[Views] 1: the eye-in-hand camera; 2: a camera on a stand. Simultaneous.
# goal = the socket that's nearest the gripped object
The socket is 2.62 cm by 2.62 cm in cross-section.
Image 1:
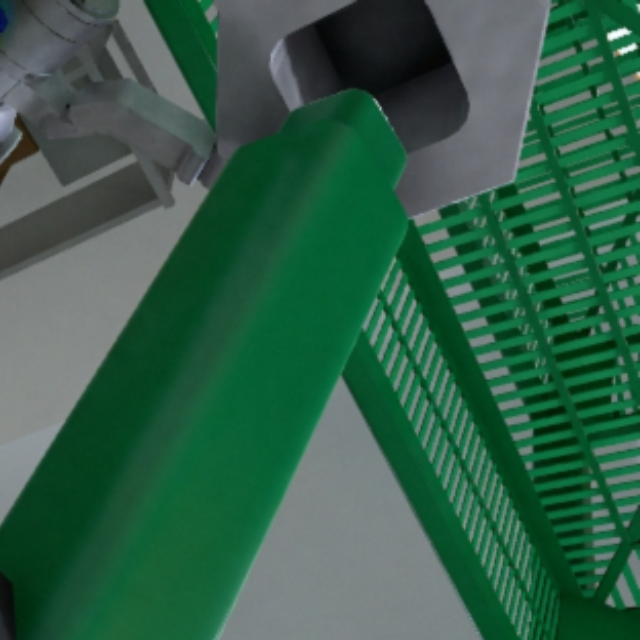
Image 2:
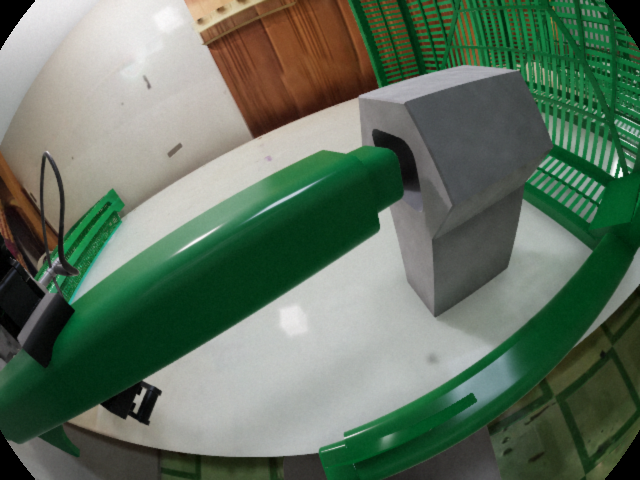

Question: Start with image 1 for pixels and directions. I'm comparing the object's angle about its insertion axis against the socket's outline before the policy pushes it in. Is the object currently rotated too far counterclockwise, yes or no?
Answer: Yes.
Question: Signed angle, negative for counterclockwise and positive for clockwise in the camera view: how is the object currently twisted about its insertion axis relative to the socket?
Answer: -2°
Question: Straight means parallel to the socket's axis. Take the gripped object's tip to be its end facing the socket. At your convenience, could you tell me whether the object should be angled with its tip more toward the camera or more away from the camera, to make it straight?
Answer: Away
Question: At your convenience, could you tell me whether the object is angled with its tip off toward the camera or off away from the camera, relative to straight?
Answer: Toward
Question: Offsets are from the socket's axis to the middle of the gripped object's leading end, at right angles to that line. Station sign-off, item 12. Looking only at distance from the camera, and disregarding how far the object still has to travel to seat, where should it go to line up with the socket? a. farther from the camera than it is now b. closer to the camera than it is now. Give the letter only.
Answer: b
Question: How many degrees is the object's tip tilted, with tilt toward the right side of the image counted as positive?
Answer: 8°
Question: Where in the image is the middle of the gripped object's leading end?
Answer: [347, 137]
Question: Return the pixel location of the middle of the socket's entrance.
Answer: [368, 86]
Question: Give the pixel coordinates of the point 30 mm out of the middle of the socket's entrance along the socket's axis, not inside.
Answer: [343, 175]
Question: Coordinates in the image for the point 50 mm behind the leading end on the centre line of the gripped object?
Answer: [224, 365]
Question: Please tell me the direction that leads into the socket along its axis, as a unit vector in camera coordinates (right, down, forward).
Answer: [0.28, -0.61, 0.74]
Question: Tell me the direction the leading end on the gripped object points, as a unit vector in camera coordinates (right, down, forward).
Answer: [0.44, -0.73, 0.53]
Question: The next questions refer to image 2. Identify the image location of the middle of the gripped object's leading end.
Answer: [383, 170]
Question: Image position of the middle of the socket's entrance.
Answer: [396, 169]
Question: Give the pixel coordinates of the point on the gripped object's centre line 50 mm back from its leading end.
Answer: [231, 258]
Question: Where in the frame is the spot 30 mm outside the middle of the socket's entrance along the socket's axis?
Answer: [315, 208]
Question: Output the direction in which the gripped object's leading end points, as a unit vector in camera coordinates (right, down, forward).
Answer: [0.82, -0.51, 0.27]
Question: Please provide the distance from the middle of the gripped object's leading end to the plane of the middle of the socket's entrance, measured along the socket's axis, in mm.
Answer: 6.7 mm
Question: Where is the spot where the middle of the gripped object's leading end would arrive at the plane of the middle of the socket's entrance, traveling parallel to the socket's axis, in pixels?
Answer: [401, 162]
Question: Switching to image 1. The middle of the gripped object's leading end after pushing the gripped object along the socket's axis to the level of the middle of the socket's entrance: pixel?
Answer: [352, 119]
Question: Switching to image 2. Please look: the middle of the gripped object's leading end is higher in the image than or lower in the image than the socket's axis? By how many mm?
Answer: higher, 1.3 mm
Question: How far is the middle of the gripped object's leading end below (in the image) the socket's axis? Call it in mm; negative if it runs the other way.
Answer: -1.3
